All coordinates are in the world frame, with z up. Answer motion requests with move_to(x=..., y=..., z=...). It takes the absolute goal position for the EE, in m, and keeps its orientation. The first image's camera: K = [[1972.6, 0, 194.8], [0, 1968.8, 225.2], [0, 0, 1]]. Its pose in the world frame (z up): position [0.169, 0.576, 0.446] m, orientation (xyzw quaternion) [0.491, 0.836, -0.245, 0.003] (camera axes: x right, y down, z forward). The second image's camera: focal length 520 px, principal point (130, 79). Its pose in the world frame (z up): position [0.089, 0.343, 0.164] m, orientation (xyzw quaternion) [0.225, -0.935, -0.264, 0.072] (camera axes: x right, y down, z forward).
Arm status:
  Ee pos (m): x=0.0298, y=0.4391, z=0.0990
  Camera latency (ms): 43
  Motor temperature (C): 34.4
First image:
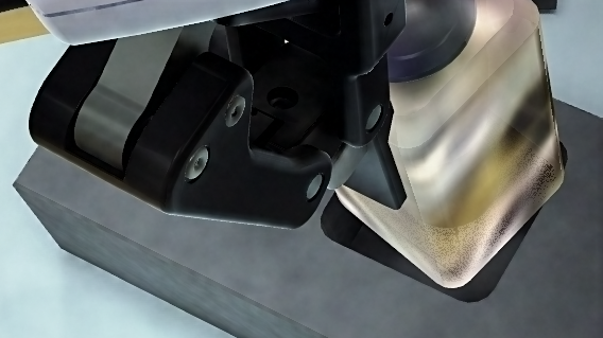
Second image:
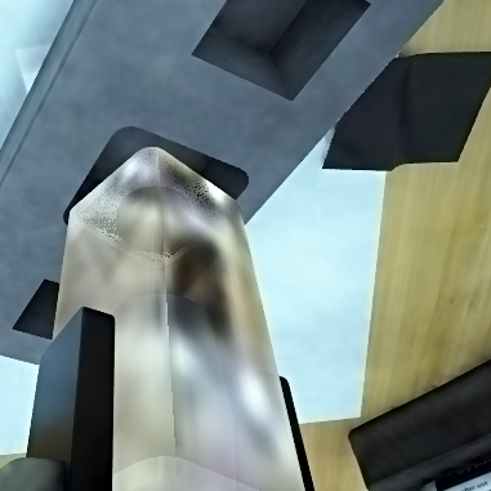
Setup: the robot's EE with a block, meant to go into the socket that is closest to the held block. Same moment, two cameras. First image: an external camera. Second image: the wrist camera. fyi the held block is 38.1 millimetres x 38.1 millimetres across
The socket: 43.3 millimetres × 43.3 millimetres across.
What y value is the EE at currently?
0.4391
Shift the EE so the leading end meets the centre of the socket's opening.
move_to(x=0.0307, y=0.4375, z=0.0969)
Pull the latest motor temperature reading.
34.4 C
